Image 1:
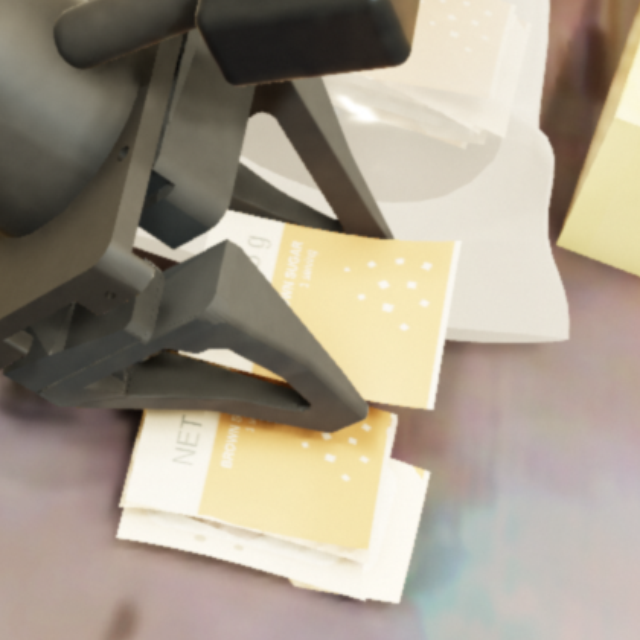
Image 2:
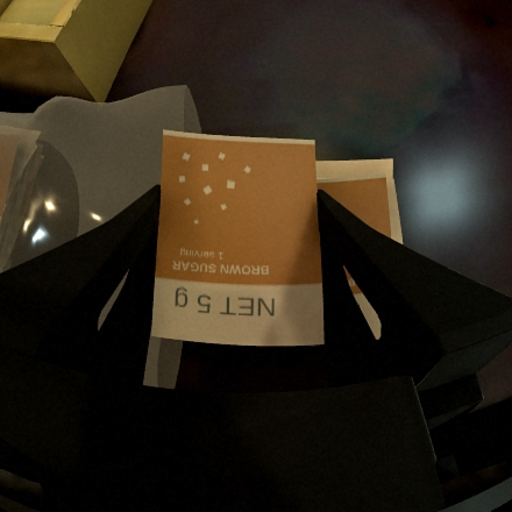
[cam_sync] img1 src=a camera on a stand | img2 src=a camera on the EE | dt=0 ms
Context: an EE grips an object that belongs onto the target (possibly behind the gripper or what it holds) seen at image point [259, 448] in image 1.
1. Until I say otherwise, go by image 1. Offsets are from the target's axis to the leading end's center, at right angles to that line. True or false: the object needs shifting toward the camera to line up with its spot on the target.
True

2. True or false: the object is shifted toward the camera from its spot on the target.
False

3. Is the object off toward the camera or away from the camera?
away from the camera

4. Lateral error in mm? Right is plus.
4 mm

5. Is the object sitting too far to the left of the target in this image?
No

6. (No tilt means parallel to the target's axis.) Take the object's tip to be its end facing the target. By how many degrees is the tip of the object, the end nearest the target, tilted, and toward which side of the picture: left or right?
3° to the right

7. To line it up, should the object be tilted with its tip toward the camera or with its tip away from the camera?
Tilt it 5° with its tip toward the camera.
